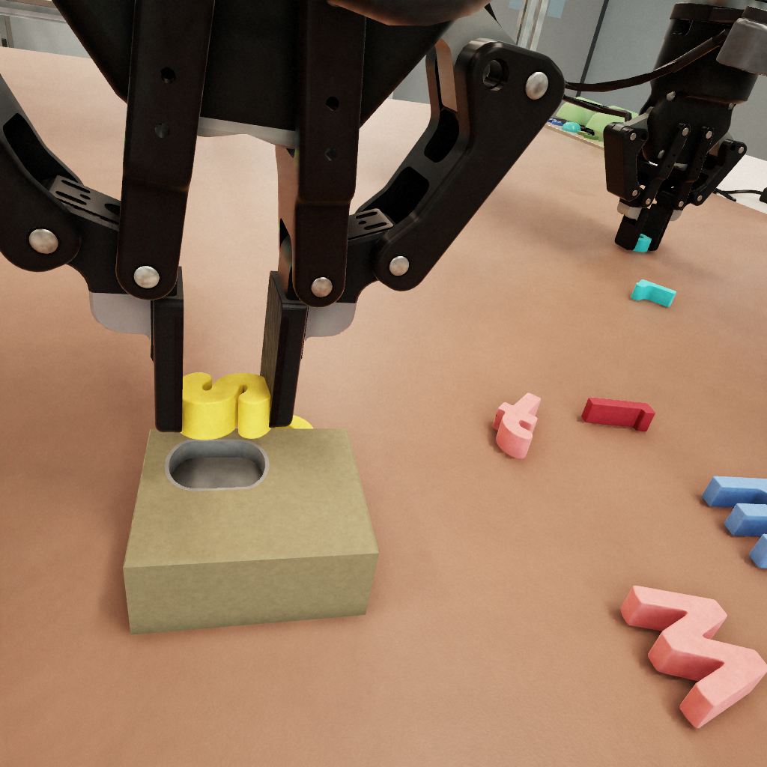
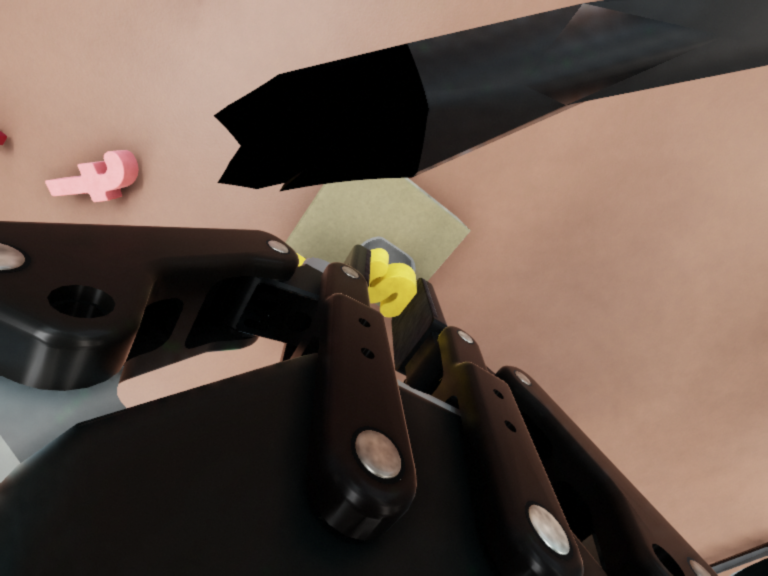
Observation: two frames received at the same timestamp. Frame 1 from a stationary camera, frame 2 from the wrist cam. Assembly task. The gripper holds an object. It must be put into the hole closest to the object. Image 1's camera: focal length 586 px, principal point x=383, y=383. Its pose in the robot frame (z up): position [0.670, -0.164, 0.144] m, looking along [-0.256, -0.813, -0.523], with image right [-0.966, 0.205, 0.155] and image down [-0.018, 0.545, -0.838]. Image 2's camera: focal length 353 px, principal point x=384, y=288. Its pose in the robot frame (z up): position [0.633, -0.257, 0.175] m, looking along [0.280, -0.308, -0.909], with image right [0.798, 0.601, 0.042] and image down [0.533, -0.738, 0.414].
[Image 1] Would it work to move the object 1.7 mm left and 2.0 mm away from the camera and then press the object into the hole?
Not yet. Swing the object's tail end 8° towards the camera, pivoting on its leading end. Then make that move, and guide it straight in.
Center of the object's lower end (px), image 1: x=224, y=422
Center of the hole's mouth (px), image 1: x=218, y=463
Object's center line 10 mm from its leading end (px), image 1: x=225, y=389
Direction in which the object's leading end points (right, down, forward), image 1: [-0.11, 0.91, 0.40]
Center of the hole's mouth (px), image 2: x=383, y=267
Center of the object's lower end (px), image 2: x=384, y=276
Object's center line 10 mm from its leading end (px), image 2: x=383, y=289
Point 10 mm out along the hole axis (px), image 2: x=384, y=276
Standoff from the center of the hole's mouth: 16.2 mm
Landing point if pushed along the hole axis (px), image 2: x=383, y=262
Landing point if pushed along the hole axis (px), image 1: x=224, y=467
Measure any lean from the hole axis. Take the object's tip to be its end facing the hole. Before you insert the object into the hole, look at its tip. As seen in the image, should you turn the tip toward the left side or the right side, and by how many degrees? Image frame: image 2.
The left side, 5 degrees
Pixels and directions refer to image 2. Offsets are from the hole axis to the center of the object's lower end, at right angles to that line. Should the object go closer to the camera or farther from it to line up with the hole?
Farther
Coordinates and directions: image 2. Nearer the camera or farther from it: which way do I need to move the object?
Farther from it.
